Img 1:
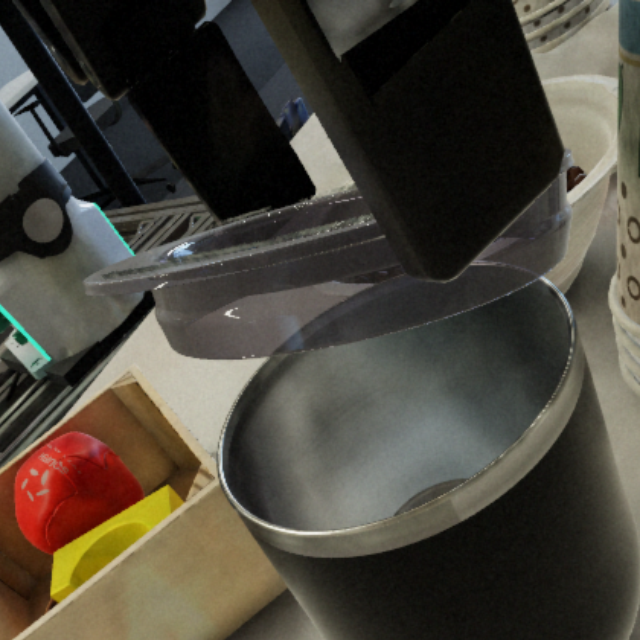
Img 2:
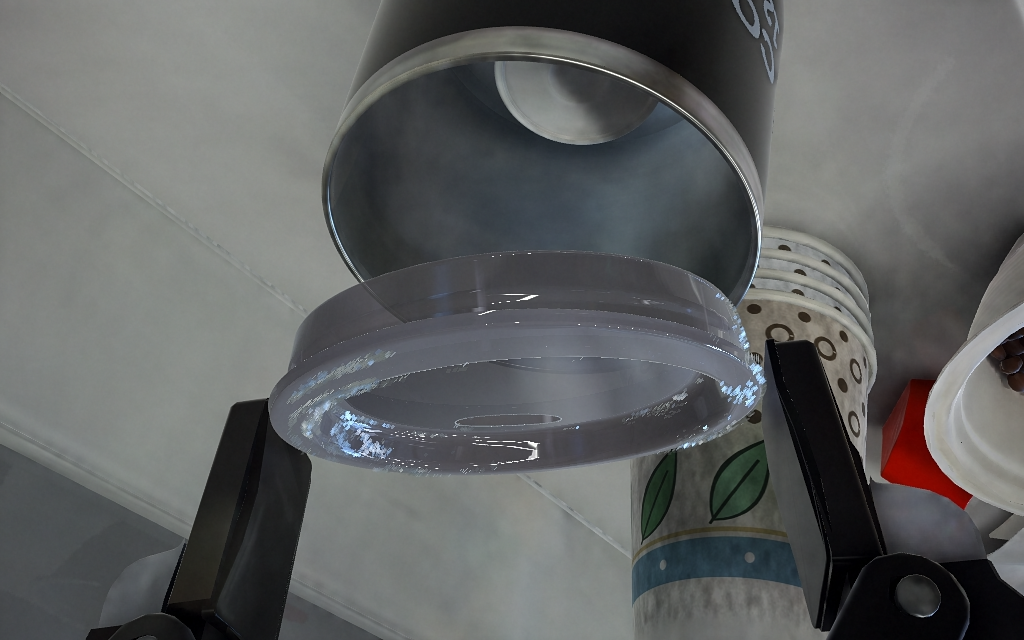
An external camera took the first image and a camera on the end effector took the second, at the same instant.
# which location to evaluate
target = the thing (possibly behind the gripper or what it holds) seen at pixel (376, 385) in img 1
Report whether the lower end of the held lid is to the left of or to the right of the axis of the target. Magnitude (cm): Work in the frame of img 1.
right, 0.4 cm

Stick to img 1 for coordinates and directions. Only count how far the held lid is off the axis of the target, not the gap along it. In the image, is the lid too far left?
No

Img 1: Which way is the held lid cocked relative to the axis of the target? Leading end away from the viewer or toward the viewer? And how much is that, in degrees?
toward, 15.7 degrees

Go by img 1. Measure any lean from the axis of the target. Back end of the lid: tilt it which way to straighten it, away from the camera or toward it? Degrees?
Toward the camera, 15.7°

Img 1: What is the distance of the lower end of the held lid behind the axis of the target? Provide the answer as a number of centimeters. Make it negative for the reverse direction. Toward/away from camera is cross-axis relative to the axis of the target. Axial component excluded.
+0.1

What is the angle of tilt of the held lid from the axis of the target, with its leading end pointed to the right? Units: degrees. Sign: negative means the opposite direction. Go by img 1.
-15.7
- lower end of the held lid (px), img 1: (355, 294)
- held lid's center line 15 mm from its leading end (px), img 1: (340, 204)
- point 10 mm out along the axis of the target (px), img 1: (357, 346)
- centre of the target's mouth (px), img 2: (534, 244)
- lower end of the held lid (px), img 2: (516, 342)
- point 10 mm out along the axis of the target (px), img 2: (525, 285)
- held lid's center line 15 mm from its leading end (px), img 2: (522, 428)
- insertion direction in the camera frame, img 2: [0.17, -0.77, 0.62]
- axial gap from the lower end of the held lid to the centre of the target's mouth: 1.9 cm
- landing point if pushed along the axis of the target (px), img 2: (534, 259)
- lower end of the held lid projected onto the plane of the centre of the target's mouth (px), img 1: (392, 374)

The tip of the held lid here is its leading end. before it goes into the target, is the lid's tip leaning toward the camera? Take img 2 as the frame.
yes

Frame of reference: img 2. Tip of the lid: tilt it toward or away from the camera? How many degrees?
Away, 16.4°
